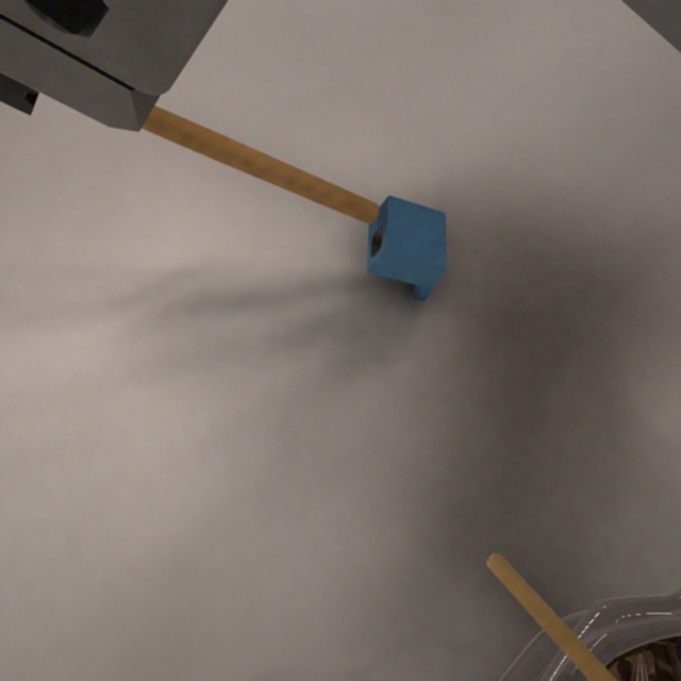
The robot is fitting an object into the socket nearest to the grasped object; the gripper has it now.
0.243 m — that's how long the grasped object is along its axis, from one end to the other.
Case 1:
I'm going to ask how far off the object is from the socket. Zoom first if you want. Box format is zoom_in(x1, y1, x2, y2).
zoom_in(300, 150, 420, 270)
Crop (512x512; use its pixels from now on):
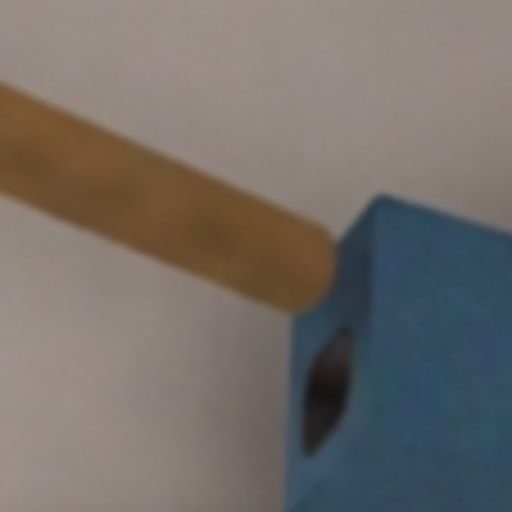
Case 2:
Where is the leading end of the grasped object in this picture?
(317, 276)
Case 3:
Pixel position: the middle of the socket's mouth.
(326, 392)
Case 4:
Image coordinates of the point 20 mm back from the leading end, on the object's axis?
(115, 188)
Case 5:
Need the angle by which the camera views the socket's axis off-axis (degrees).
70
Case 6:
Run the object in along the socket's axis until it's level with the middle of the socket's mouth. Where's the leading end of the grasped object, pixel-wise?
(354, 287)
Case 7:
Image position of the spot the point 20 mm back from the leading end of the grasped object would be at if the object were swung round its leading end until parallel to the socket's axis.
(98, 211)
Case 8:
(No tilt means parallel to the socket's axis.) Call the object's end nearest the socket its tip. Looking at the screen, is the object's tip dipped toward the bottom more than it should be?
Yes
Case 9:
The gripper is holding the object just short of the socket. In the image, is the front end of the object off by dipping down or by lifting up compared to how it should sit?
down
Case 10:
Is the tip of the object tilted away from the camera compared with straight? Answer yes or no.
yes
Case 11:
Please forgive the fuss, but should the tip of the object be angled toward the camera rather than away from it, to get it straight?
Yes
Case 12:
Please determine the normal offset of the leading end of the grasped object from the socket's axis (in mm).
9
